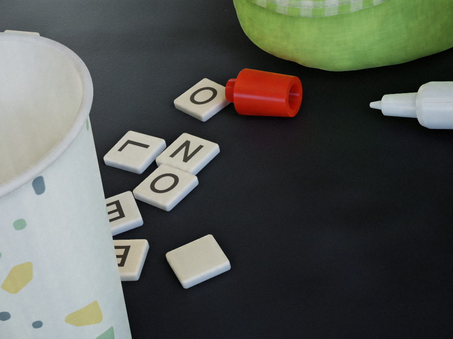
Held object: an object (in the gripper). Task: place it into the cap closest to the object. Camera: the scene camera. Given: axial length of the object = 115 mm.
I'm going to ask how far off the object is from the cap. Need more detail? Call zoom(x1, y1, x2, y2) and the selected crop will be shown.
zoom(230, 0, 450, 220)
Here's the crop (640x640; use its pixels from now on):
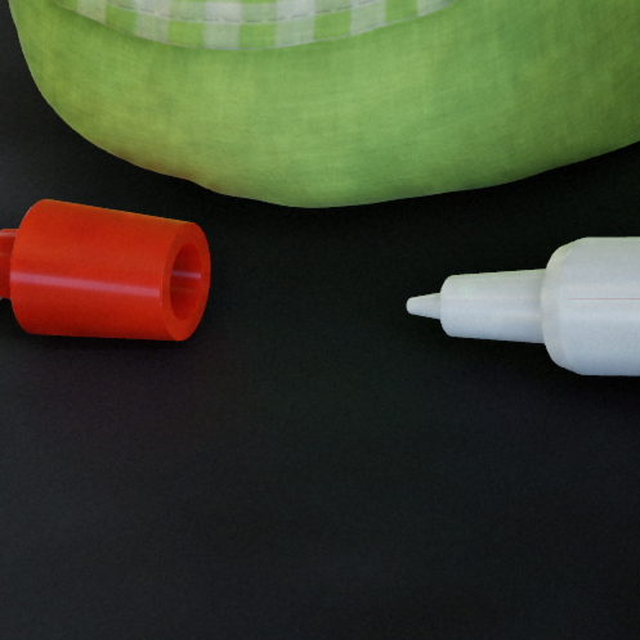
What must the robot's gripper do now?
Swing the object's back end 5° toward the bottom of the picture and 4° to the far side, pivoting on its leading end. Shift the object 3.4 mm to the near side. Then slide it straight in.
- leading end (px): (408, 305)
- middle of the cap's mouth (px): (186, 281)
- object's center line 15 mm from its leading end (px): (513, 306)
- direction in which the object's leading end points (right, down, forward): [-0.86, -0.02, 0.51]
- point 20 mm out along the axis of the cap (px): (323, 295)
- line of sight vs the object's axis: 65°
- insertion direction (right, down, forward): [-0.89, -0.11, 0.44]
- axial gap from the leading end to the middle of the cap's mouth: 30.8 mm
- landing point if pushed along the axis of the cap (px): (196, 284)
